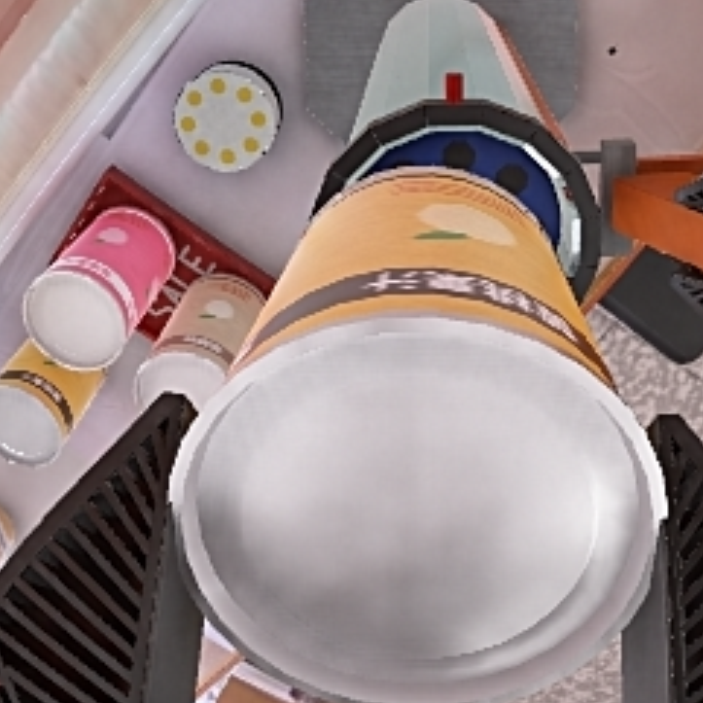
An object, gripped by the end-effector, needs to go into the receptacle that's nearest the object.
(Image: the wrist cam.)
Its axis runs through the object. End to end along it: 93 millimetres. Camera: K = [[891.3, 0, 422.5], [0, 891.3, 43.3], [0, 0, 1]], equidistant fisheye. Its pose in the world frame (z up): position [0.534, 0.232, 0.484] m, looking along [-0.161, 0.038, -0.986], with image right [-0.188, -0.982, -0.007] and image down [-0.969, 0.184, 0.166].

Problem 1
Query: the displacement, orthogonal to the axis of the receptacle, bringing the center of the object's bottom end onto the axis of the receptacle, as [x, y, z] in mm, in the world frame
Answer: [-5.5, -7.3, 0.0]

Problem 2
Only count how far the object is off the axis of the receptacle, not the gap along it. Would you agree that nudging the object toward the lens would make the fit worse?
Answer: Yes

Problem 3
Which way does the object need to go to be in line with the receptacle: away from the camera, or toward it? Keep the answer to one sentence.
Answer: It needs to go away from the camera.

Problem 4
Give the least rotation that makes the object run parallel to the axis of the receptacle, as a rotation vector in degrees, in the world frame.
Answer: [-1, -7, 0]

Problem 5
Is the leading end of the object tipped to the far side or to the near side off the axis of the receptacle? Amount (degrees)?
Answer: far side, 7 degrees

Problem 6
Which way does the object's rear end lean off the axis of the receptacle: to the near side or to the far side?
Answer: near side
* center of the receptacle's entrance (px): (456, 246)
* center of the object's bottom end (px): (424, 302)
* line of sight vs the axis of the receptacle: 23 degrees
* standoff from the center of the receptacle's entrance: 42.1 mm
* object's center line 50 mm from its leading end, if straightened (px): (422, 430)
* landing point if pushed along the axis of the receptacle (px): (425, 231)
